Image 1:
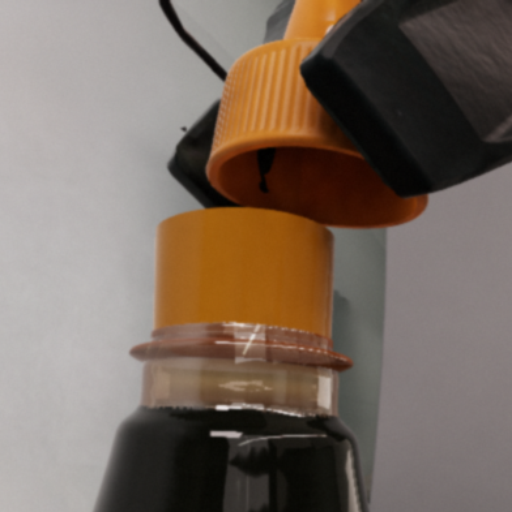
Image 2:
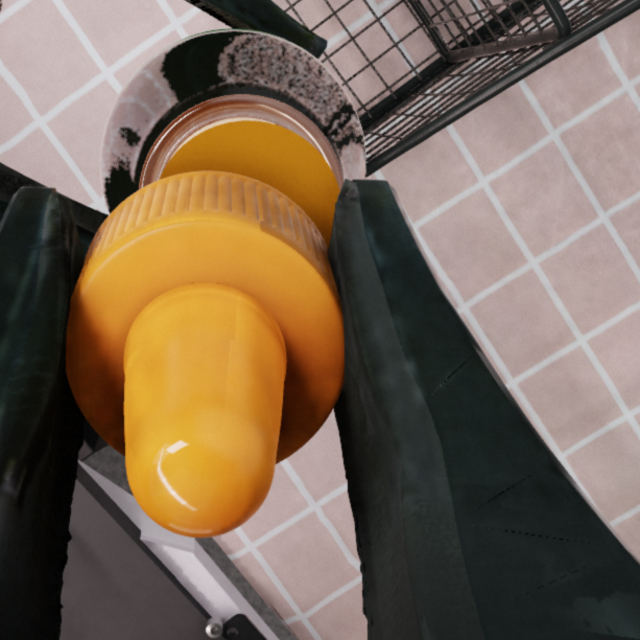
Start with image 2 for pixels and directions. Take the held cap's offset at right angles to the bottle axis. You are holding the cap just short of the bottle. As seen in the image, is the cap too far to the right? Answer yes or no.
No

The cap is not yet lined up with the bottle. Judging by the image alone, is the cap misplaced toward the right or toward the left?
Toward the left

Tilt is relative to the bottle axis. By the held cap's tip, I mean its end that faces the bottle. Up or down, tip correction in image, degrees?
Down 6°

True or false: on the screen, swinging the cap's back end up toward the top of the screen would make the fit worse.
False

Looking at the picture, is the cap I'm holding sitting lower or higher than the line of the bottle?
lower

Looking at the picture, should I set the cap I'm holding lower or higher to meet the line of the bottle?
higher

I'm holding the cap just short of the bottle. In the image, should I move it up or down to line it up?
up
